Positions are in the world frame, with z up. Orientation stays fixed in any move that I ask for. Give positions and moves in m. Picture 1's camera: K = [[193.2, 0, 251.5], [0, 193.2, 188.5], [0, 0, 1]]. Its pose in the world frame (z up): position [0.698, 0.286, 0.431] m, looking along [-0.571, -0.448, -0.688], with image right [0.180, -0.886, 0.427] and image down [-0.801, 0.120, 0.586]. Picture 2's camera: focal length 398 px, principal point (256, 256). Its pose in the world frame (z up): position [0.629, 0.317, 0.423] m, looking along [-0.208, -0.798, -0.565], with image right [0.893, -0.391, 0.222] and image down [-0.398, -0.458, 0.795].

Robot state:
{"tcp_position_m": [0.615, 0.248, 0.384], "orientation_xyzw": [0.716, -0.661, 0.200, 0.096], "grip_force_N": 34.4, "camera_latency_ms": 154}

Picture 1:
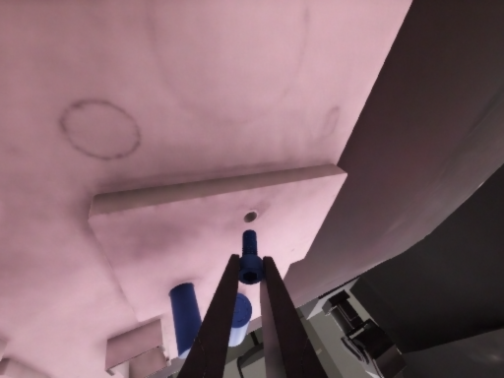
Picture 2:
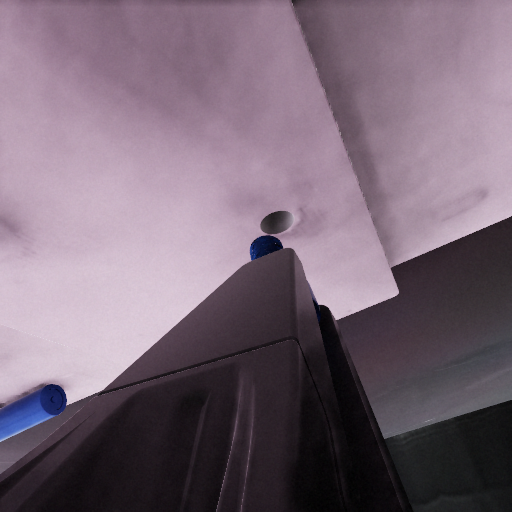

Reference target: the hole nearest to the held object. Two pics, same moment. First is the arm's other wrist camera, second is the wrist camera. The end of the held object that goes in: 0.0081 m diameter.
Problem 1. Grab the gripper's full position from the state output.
[0.615, 0.248, 0.384]
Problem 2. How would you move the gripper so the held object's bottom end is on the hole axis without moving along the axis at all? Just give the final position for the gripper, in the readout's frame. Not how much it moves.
[0.619, 0.244, 0.384]
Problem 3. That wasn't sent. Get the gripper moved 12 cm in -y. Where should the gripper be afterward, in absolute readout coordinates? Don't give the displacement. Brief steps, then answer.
Now at [0.615, 0.248, 0.384]
Move by [0.000, -0.120, 0.000]
x: 0.615 + 0.000 = 0.615
y: 0.248 - 0.120 = 0.128
z: 0.384 + 0.000 = 0.384
Final answer: [0.615, 0.128, 0.384]
